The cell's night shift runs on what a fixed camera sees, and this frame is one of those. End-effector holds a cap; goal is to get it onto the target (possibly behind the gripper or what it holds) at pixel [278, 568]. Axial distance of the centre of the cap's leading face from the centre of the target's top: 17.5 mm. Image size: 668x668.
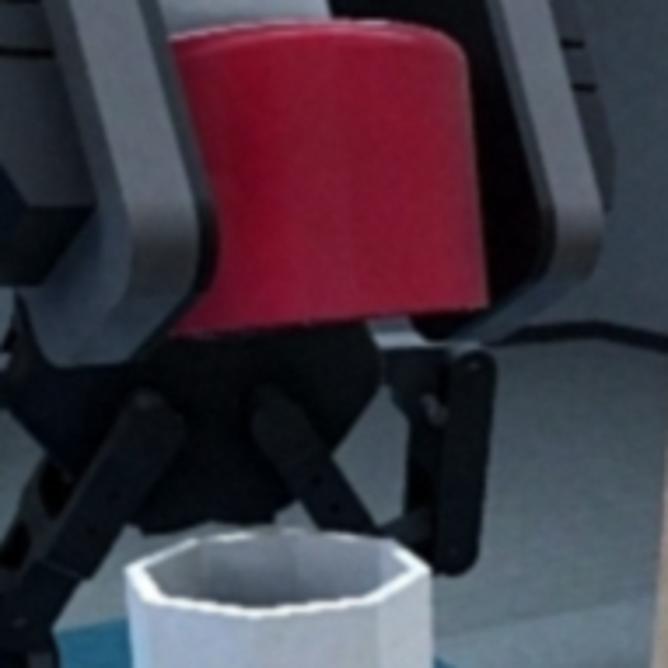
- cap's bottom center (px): x=312, y=322
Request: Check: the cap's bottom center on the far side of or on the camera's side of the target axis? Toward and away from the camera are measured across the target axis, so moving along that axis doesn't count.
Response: far side
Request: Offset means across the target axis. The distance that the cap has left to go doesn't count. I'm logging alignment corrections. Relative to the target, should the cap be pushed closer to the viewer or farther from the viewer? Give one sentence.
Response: It should be pushed closer to the viewer.
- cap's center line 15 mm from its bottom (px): x=290, y=132
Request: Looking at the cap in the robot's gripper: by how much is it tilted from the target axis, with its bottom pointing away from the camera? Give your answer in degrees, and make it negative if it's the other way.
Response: -8
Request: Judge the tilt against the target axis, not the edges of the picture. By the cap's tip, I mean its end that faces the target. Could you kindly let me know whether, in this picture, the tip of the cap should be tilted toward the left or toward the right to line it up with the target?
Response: The tip should be tilted toward the left.
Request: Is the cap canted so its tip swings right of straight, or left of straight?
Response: Right
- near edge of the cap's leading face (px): x=313, y=319
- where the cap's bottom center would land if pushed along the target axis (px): x=321, y=525
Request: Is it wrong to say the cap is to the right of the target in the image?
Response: No
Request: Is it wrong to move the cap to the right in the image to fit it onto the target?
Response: Yes
